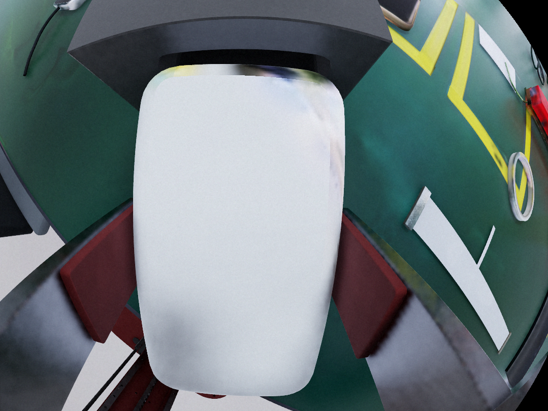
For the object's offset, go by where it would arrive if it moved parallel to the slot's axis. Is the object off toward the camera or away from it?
toward

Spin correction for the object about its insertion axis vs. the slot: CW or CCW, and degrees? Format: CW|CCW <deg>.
CCW 2.1

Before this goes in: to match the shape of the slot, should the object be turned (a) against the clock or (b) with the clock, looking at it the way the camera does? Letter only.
a

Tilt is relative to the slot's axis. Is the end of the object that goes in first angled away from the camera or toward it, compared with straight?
toward

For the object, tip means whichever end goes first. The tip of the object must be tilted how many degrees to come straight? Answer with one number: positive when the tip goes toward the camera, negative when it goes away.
-4.3°

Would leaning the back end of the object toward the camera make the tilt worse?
No
